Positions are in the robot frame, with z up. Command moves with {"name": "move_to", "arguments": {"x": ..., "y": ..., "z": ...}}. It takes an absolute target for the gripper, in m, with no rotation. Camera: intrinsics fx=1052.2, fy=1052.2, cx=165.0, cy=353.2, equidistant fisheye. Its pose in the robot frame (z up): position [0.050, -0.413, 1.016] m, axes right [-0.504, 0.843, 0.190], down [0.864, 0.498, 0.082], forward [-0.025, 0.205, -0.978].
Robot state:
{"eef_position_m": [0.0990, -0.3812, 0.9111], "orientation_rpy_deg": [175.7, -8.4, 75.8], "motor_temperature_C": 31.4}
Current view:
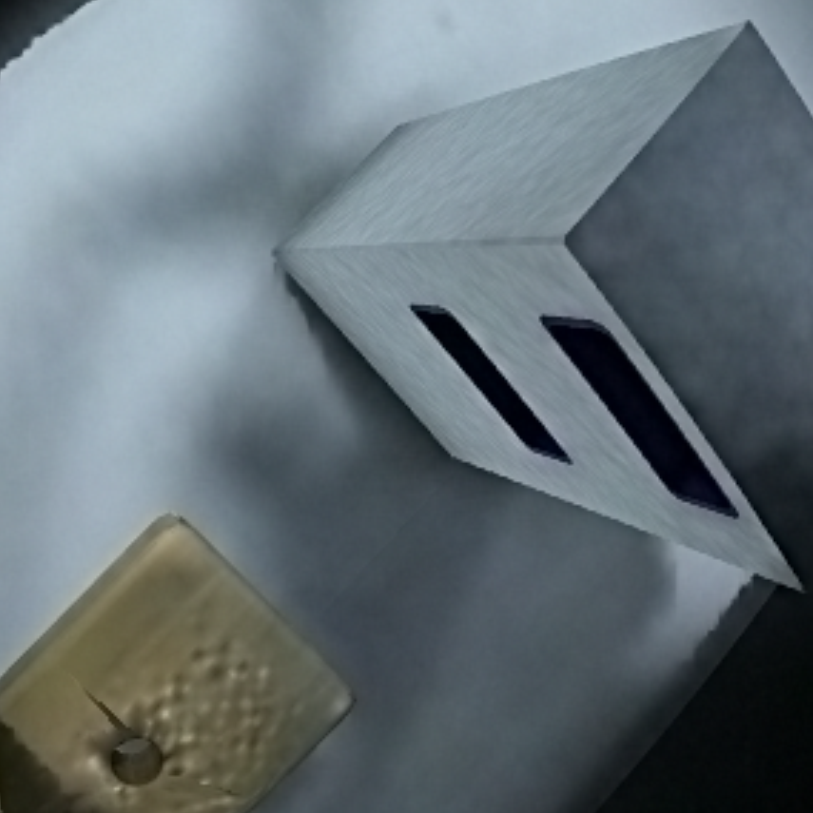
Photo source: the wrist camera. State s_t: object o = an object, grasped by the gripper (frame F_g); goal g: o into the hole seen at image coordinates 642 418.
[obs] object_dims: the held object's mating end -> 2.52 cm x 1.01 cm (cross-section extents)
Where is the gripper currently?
[0.0990, -0.3812, 0.9111]
